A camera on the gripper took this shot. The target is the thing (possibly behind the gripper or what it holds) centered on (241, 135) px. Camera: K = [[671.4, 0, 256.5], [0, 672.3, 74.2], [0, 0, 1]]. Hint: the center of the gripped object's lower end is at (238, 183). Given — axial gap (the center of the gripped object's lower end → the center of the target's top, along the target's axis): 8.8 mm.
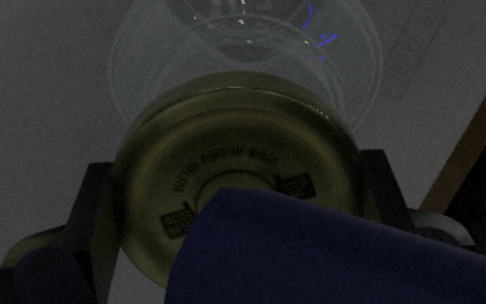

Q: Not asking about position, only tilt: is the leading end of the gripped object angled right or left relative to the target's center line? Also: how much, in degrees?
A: 1° left

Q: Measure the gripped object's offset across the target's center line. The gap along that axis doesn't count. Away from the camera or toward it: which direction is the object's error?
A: Away from the camera.

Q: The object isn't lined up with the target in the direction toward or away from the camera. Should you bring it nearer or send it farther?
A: Nearer

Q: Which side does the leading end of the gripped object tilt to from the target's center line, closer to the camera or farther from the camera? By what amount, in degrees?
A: 1° farther
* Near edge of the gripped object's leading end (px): (240, 68)
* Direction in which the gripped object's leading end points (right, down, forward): [-0.03, -0.39, 0.92]
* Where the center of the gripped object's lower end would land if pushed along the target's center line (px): (238, 165)
